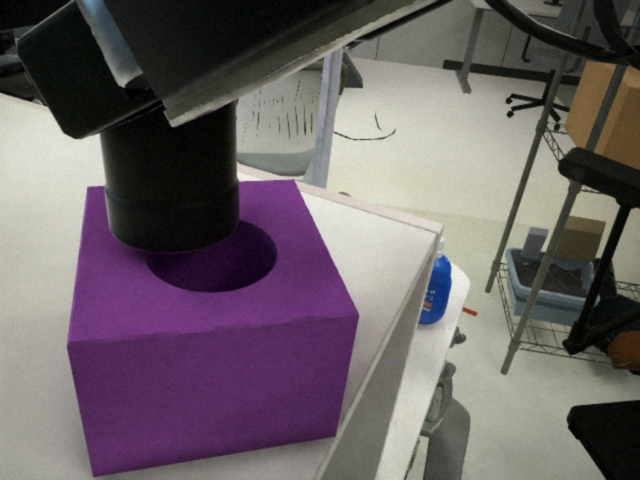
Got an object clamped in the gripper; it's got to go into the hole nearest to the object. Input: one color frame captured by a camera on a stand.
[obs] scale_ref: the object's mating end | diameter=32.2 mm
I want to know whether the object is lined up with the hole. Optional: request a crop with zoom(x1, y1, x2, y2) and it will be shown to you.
zoom(20, 80, 330, 390)
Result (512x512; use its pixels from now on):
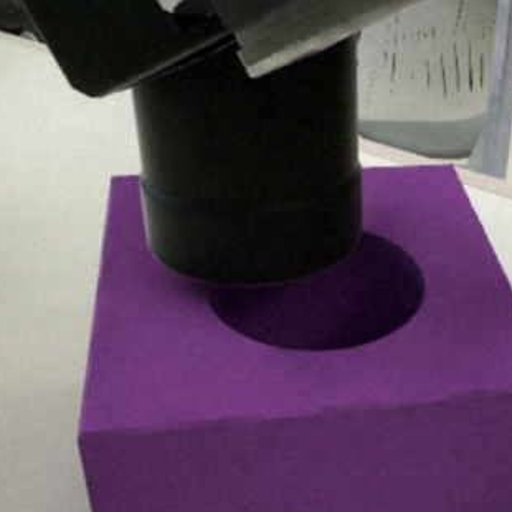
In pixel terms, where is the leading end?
(258, 242)
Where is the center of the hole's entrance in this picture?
(318, 281)
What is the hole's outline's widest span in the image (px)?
219 px
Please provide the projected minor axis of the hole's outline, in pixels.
126 px
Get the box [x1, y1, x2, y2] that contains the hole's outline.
[206, 224, 424, 350]
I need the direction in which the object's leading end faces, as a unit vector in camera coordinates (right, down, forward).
[-0.05, 0.89, 0.45]
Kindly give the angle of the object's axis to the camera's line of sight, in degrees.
64°
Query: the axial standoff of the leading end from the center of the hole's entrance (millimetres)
3.2 mm
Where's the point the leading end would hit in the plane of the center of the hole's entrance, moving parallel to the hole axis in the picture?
(259, 260)
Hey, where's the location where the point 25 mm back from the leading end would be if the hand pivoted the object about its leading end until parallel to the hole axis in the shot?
(252, 91)
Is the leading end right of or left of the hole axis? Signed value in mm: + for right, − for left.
-8.8
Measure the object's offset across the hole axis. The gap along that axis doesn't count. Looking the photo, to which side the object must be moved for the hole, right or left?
Right
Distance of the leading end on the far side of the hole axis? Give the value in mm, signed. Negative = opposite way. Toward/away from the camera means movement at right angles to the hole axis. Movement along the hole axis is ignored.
6.3
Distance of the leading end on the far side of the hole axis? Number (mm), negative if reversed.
6.3
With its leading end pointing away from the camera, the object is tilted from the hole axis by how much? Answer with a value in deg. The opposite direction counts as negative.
-7
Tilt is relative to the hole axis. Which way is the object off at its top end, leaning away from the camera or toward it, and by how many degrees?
Away from the camera, 7°
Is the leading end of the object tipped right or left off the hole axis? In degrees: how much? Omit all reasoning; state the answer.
Right, 2°
